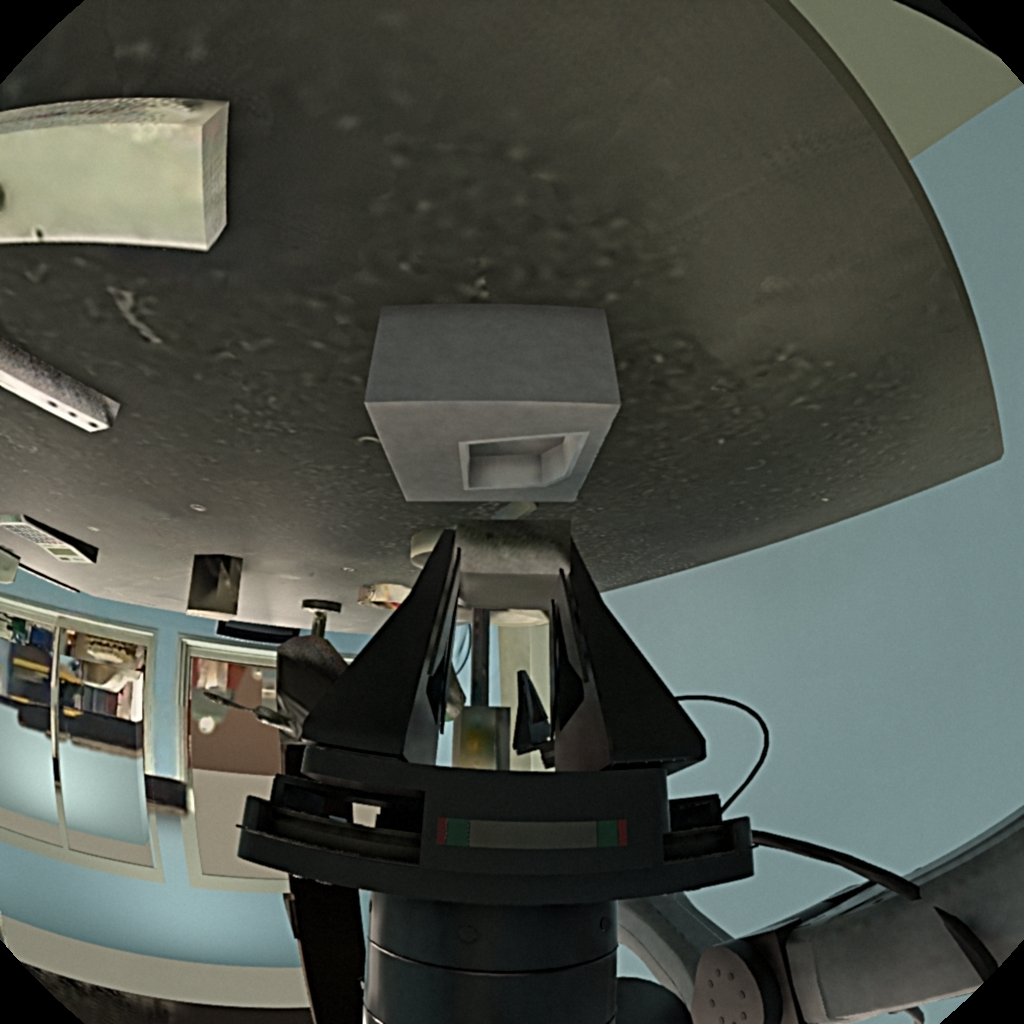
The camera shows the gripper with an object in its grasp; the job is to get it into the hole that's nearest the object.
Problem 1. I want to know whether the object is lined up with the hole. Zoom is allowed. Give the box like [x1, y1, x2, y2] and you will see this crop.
[370, 390, 640, 660]
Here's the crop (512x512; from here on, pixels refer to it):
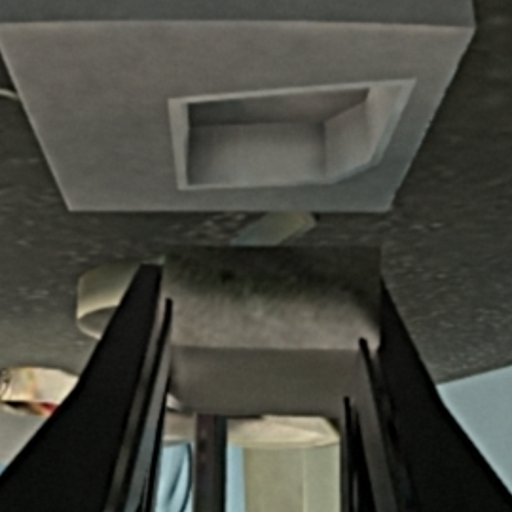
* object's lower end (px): (266, 278)
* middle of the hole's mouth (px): (282, 140)
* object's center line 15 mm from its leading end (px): (260, 364)
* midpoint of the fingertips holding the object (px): (263, 302)
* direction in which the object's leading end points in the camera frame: [0.06, -0.93, 0.36]
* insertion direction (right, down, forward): [-0.02, -0.94, 0.33]
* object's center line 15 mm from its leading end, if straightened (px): (267, 364)
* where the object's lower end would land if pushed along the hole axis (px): (263, 140)

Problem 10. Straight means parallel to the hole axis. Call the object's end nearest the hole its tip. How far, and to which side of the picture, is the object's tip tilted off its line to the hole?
4° to the right

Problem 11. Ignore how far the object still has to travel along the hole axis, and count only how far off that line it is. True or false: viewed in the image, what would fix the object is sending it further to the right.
True

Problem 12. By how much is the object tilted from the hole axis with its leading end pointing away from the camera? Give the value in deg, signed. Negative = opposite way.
1

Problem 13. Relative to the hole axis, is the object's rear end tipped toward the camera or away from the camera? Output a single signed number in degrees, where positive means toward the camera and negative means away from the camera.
1
